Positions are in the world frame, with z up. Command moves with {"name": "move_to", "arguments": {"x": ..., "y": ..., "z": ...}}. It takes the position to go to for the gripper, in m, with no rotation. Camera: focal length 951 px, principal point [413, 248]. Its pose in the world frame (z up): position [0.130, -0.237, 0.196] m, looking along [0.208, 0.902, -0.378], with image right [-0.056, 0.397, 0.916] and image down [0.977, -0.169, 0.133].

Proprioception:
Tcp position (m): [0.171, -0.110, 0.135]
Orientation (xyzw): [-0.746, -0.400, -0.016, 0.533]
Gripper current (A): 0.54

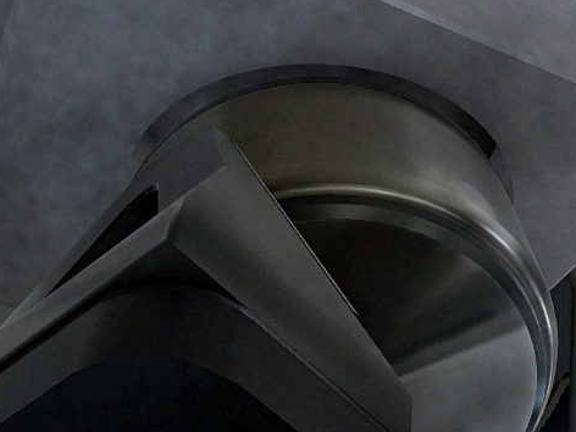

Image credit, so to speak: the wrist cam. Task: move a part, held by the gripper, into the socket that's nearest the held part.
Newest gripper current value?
0.54 A
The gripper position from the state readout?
[0.171, -0.110, 0.135]
